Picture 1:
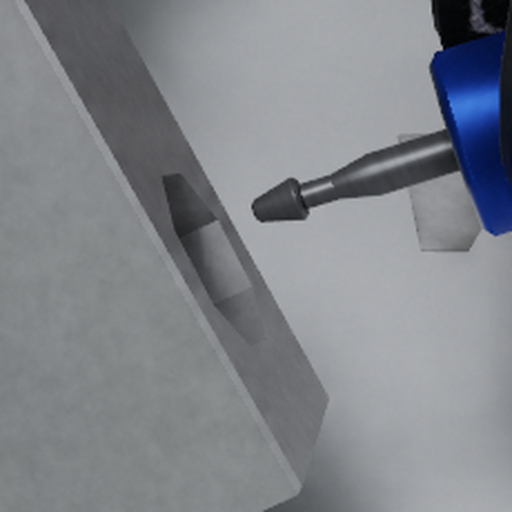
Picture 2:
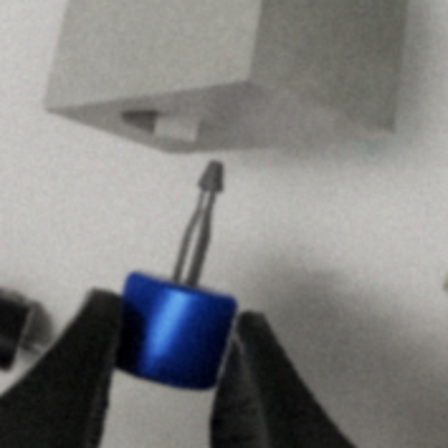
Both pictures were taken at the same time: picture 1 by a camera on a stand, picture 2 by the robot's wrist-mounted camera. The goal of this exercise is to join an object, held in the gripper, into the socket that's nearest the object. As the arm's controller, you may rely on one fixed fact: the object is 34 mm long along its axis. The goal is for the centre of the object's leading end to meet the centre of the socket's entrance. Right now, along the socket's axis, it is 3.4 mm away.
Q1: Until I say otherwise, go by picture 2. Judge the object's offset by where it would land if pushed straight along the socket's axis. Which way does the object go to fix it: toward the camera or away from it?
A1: Toward the camera, 4 mm.
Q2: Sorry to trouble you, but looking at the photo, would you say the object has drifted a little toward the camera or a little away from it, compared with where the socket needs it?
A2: away
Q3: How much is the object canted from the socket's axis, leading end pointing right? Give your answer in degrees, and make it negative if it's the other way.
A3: 4
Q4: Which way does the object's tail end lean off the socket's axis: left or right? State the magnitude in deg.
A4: Left, 4°
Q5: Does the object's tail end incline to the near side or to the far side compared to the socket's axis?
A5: Far side
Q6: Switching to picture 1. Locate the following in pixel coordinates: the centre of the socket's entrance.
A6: (215,260)
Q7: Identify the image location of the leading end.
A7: (254,212)
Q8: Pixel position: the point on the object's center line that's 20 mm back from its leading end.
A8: (462,146)
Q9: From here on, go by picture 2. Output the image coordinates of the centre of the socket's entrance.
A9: (174,126)
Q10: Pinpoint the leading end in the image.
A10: (217,161)
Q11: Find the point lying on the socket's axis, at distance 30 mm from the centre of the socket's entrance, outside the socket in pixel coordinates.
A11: (136,321)
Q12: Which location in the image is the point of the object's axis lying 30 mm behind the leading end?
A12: (166,347)
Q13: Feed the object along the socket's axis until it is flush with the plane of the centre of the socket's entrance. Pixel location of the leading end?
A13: (221,140)
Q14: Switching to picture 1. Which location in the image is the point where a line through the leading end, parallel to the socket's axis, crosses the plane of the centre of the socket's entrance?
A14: (220,228)
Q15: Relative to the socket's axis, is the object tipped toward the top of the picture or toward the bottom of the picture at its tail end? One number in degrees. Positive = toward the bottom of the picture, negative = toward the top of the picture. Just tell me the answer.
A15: 8
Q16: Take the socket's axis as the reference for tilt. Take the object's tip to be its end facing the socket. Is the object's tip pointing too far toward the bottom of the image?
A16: No
